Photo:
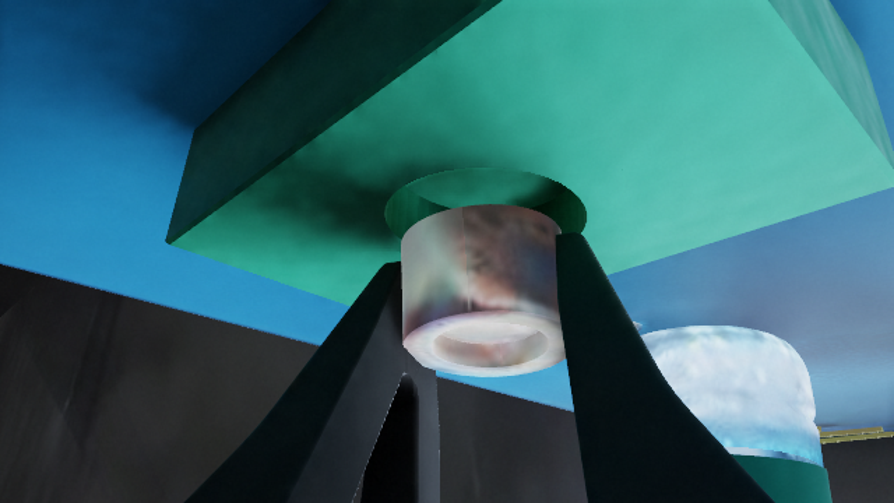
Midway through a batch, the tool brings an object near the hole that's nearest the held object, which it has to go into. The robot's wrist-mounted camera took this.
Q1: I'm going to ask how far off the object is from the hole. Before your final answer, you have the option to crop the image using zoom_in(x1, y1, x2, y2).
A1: zoom_in(270, 60, 620, 410)
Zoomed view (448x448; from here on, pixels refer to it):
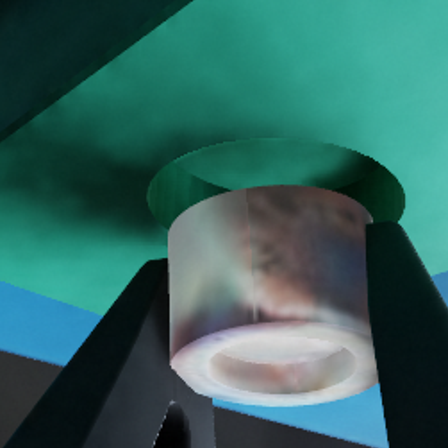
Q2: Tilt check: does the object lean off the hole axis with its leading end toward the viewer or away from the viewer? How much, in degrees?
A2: 1° away
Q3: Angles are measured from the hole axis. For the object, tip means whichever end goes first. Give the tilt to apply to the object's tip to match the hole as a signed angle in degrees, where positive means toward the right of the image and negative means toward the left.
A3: +5°
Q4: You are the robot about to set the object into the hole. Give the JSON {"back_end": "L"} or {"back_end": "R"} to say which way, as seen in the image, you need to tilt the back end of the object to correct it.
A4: {"back_end": "L"}
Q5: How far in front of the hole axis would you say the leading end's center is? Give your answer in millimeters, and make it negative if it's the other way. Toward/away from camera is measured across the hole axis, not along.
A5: -0.9
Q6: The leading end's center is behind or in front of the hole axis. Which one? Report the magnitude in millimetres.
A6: 0.9 mm behind
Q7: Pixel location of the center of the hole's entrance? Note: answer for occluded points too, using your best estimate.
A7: (274, 208)
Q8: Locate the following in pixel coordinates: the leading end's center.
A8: (270, 237)
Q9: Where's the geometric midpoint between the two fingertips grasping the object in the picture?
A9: (280, 277)
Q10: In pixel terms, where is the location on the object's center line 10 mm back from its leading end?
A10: (276, 324)
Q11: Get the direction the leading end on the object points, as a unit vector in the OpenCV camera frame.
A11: [-0.03, -0.89, 0.46]
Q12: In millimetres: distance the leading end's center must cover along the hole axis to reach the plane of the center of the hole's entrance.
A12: 3.1 mm
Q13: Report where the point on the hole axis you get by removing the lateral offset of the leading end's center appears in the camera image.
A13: (274, 233)
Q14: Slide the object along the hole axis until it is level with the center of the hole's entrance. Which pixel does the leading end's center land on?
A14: (271, 211)
